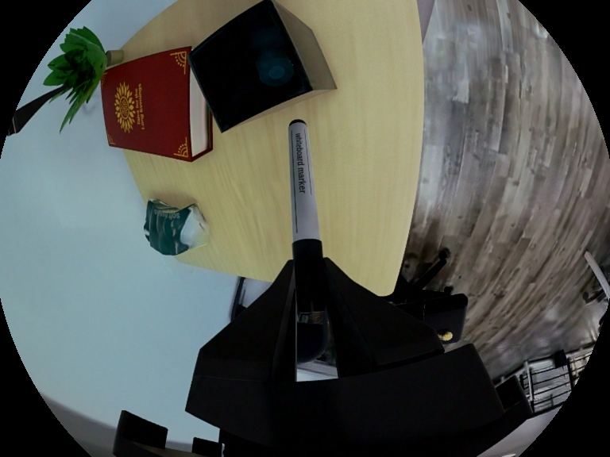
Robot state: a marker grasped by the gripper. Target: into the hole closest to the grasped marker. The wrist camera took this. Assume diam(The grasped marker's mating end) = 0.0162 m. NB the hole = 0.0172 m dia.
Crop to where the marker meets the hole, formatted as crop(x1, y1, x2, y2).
crop(220, 20, 370, 170)
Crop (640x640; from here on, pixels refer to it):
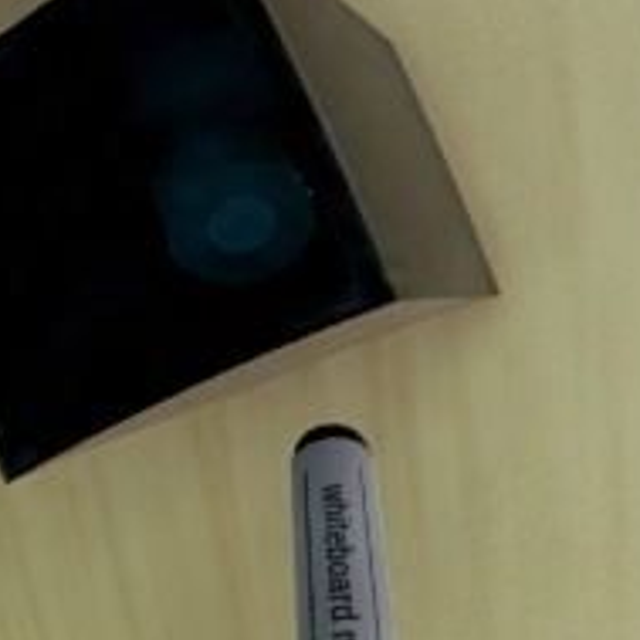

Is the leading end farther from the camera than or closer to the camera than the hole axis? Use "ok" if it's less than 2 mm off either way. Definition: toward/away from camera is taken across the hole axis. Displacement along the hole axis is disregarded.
Farther

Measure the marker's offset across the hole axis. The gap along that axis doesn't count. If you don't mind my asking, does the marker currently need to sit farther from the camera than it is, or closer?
closer

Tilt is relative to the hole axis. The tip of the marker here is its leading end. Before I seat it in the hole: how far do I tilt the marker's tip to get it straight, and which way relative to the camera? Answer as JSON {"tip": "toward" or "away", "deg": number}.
{"tip": "toward", "deg": 7}

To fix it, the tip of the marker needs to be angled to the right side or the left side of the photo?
It needs to be angled to the left side.

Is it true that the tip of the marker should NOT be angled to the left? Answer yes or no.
no

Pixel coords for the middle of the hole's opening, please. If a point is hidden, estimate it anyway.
[241, 224]

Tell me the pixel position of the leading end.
[331, 449]

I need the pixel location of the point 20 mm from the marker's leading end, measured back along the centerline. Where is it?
[336, 516]

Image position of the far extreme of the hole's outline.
[252, 249]

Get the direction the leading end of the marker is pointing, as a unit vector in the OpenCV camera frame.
[-0.07, -0.91, 0.40]

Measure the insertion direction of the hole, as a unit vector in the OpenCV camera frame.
[-0.27, -0.91, 0.32]

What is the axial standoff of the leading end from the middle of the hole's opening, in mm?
87

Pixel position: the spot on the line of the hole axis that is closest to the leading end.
[327, 426]

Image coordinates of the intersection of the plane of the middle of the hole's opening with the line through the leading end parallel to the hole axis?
[246, 244]
